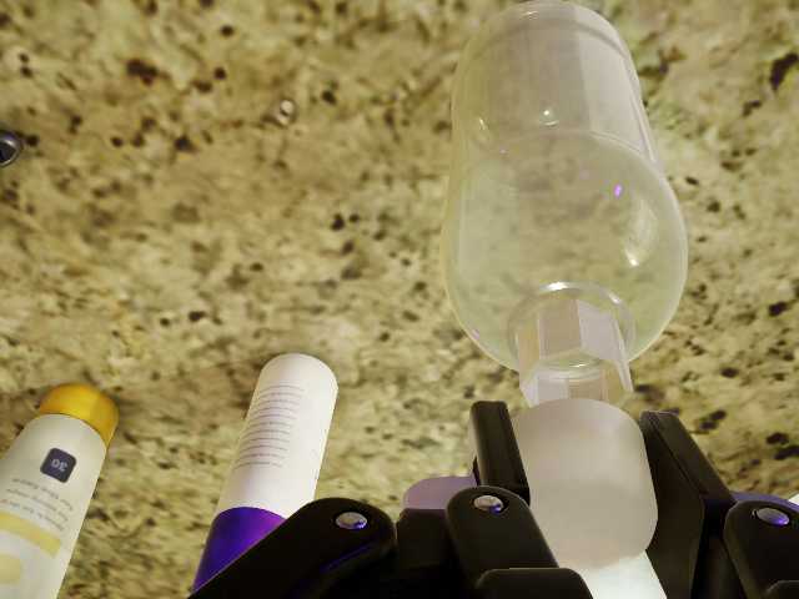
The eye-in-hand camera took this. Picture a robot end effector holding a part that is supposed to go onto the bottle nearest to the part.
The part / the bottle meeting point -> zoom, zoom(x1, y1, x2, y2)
zoom(410, 260, 740, 590)
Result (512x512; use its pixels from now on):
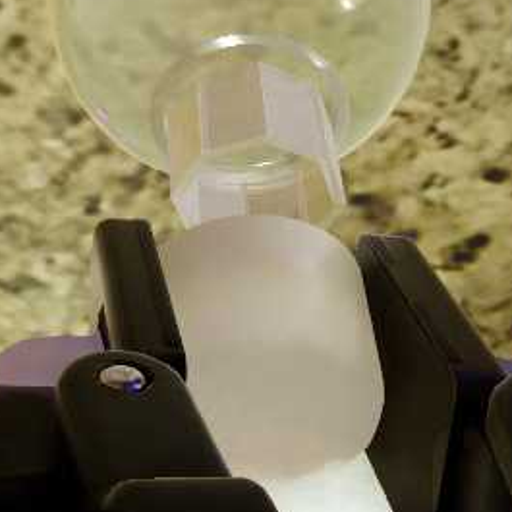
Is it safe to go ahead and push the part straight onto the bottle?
Not yet. Shift the part 0.27 cm right. Then guide it straight on.
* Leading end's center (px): (247, 295)
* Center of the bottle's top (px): (258, 201)
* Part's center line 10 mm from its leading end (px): (255, 359)
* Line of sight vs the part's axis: 47.6 degrees
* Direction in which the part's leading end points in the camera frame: [0.05, -0.61, 0.79]
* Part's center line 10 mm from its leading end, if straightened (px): (253, 358)
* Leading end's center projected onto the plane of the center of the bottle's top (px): (237, 202)
